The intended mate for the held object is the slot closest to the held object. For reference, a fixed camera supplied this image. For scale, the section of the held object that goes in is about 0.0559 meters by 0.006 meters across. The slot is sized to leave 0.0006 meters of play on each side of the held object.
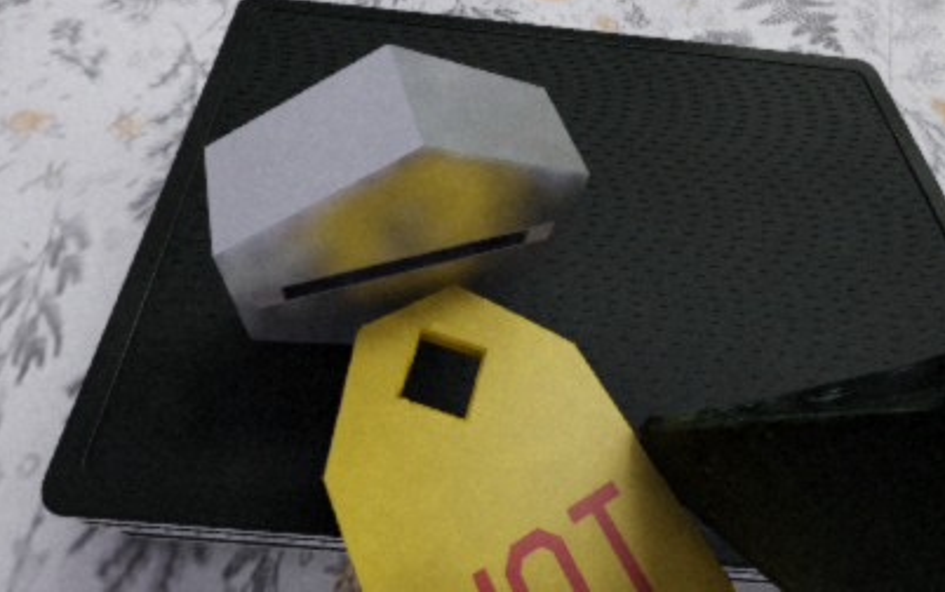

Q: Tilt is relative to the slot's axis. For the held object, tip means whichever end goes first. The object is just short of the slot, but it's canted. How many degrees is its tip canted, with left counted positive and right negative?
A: +11°
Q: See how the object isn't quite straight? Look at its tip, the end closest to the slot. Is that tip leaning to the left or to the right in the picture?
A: Left
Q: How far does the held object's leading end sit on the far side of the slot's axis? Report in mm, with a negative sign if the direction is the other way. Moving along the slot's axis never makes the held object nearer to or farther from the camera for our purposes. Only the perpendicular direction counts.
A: 19
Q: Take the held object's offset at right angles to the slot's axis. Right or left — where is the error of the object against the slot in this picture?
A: Left
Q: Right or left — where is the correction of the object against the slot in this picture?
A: Right
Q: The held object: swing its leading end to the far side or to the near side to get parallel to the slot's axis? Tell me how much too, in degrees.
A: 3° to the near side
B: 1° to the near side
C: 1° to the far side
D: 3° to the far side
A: A
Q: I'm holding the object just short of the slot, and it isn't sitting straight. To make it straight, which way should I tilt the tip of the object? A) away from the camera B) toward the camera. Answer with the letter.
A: B
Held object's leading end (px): (407, 310)
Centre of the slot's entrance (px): (411, 263)
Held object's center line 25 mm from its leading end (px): (455, 405)
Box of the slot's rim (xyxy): [280, 228, 530, 301]
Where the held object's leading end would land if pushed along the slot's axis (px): (404, 297)
